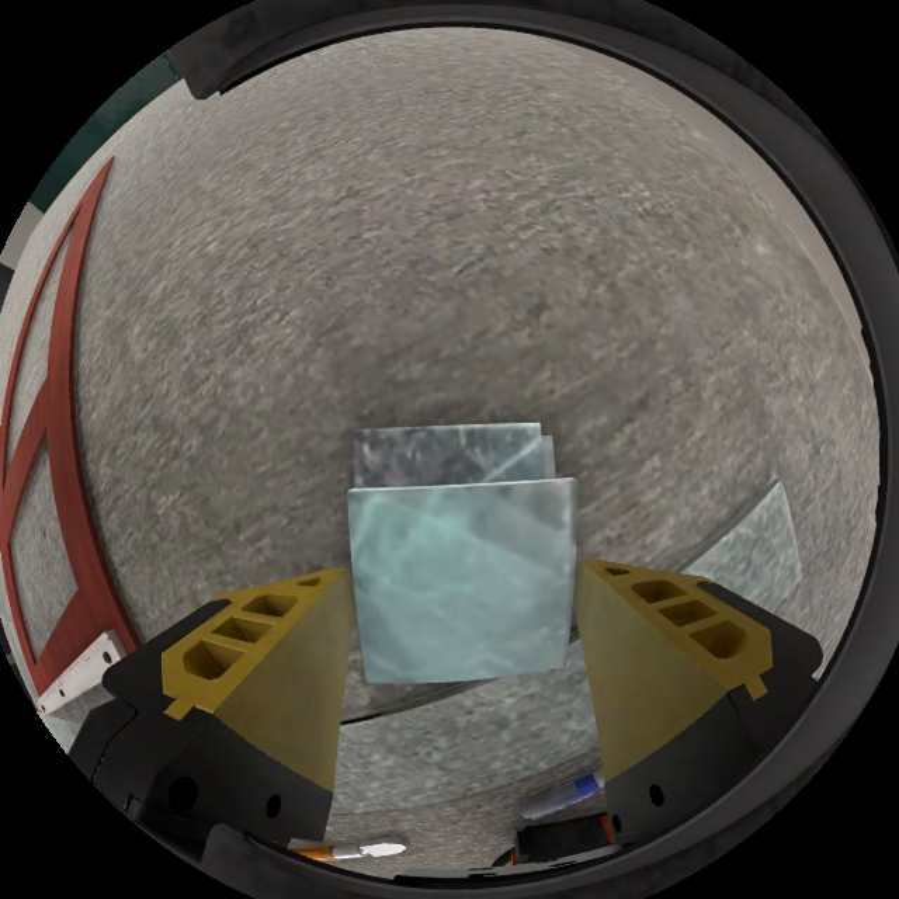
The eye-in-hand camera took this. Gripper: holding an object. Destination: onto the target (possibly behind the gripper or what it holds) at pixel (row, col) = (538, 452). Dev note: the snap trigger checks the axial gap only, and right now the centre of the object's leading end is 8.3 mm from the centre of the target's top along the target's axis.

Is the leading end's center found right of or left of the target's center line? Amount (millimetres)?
4 mm right
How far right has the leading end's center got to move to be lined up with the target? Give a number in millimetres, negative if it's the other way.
-4
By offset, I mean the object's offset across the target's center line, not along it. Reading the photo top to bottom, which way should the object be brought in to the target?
Toward the top
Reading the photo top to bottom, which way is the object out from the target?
Toward the bottom
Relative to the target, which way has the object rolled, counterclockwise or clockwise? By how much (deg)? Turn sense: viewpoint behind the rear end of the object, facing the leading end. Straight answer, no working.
0.1° clockwise
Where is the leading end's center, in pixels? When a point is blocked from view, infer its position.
[463, 590]
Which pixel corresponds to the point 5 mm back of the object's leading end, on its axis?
[464, 597]
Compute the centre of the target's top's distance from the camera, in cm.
11.0 cm
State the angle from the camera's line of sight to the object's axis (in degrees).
24.3
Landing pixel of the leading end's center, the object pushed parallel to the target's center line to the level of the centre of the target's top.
[464, 583]
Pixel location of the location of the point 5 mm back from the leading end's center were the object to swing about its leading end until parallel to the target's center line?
[463, 595]
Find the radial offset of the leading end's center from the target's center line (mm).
15
